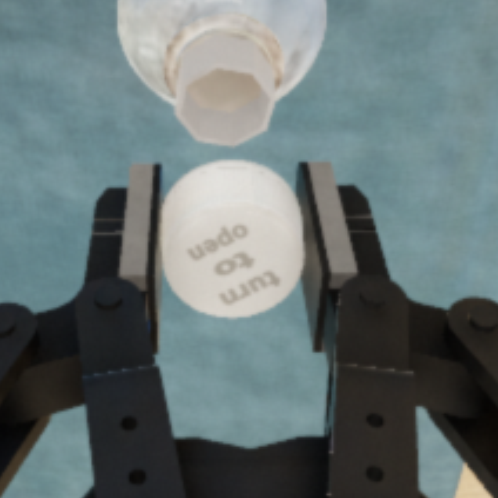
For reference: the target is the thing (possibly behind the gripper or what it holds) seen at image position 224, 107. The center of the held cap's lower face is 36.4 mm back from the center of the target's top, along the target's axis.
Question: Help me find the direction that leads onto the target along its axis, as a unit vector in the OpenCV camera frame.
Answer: [0.00, -0.63, 0.78]
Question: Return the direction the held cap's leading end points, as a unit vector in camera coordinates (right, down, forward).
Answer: [-0.02, -0.49, 0.87]
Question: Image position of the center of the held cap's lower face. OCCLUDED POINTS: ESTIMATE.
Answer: x=230, y=220
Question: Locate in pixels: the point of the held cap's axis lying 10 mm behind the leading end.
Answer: x=232, y=245
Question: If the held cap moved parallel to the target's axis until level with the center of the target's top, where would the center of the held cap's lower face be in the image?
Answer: x=226, y=125
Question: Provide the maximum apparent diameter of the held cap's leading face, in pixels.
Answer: 140
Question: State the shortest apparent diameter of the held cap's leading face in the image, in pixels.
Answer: 118
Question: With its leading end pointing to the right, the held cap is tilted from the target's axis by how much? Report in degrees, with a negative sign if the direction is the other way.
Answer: -1.3
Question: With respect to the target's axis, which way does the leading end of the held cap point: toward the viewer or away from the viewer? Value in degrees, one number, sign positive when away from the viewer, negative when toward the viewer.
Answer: 9.7
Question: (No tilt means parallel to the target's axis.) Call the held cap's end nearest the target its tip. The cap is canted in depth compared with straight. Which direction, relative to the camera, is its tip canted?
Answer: Away from the camera
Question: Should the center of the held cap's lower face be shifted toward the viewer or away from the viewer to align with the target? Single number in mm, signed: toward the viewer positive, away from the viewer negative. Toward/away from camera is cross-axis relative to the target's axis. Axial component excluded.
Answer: 6
